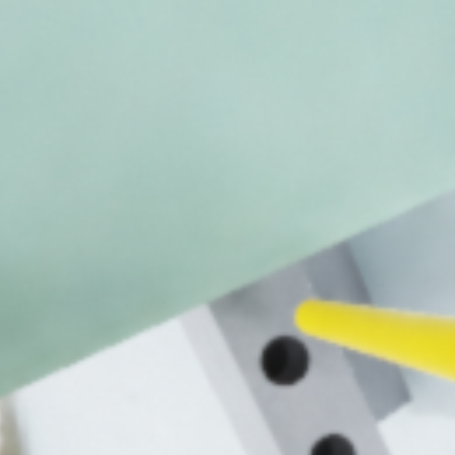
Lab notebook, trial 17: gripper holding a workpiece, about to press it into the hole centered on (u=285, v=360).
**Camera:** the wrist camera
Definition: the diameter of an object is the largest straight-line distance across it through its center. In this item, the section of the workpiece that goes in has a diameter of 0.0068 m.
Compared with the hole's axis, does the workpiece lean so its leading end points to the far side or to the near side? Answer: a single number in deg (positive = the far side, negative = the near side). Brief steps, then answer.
Leading end at (312, 317)
30 mm back along its center line: (384, 333)
If it were straight, that would be at (371, 319)
The difference has a component of 14.8 px to the far side
At about 6.15 px/mm, that's 14.8 / 6.15 = 2.4 mm
Its tail end leans asin(2.4 / 30) = 5° that way, so its leading end points to the near side
Final answer: -5

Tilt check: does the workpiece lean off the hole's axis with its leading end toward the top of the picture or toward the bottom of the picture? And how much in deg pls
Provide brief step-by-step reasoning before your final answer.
Leading end at (312, 317)
30 mm back along its center line: (384, 333)
If it were straight, that would be at (371, 319)
The difference has a component of 12.0 px toward the bottom of the picture
At about 6.55 px/mm, that's 12.0 / 6.55 = 1.8 mm
Its tail end leans asin(1.8 / 30) = 3° that way, so its leading end points toward the top of the picture
Final answer: up, 3 degrees

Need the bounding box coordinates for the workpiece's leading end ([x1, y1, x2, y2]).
[295, 299, 328, 334]

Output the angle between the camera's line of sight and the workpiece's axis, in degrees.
22 degrees

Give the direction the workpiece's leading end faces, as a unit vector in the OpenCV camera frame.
[-0.51, -0.09, 0.86]

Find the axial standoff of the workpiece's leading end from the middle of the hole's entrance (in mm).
16.3 mm

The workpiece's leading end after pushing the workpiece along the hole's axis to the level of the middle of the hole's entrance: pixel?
(286, 315)
